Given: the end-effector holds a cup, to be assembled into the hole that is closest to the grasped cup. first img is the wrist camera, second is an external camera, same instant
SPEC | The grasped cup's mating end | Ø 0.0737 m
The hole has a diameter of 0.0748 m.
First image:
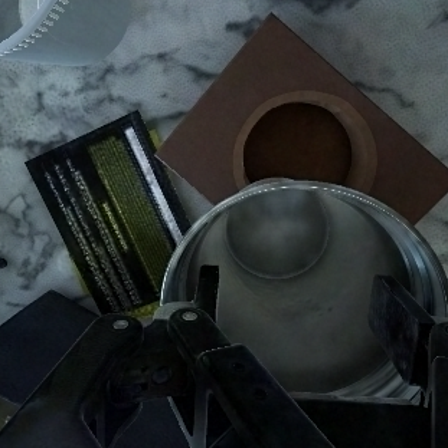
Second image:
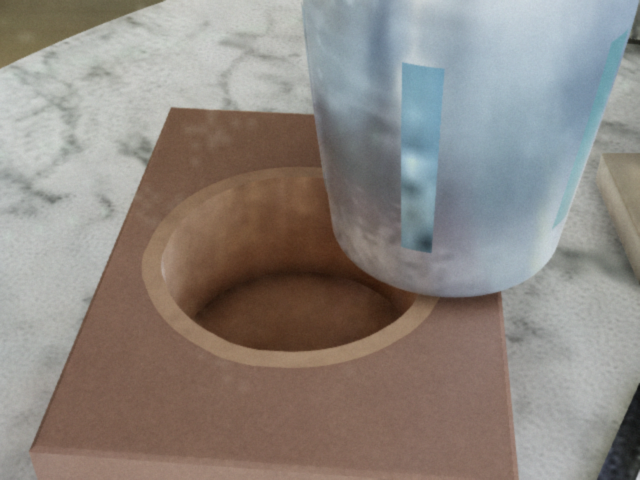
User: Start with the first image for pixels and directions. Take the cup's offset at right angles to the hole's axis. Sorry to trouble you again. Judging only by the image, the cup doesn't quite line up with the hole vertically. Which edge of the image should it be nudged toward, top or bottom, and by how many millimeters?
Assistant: Top, 40.9 mm

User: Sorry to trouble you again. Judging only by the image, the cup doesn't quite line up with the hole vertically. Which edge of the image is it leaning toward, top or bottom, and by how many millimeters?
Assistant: Bottom, 40.9 mm

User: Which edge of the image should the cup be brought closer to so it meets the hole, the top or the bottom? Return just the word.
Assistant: top

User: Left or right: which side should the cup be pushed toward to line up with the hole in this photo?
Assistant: right
